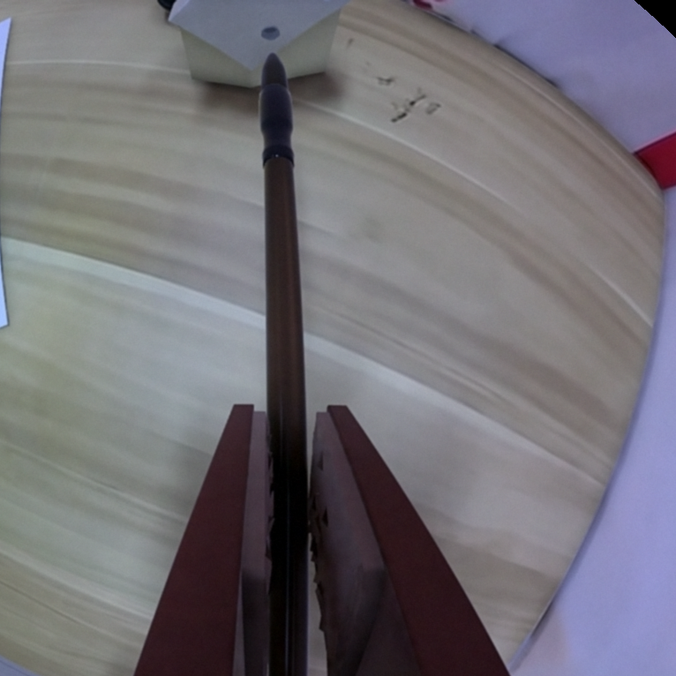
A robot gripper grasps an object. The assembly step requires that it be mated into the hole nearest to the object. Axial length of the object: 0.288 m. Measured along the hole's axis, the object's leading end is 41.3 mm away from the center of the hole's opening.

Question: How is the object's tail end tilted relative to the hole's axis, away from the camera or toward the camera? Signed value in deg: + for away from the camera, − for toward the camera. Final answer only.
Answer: -1
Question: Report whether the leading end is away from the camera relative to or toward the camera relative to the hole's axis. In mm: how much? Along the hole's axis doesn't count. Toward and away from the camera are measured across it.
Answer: Toward, 8.7 mm
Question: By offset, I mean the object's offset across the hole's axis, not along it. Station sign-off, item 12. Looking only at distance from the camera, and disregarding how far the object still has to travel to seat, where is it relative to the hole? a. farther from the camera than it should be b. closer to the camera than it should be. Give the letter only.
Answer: b
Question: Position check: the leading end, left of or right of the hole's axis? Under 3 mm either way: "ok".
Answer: ok
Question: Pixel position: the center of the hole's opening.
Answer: [270, 33]
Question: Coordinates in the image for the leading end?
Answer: [272, 52]
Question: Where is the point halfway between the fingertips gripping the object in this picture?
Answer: [288, 467]
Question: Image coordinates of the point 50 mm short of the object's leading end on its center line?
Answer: [276, 118]
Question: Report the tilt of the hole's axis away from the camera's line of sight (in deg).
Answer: 24°
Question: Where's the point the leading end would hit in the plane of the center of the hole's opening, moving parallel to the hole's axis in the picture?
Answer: [266, 18]
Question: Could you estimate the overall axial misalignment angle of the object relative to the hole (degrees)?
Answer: 3°
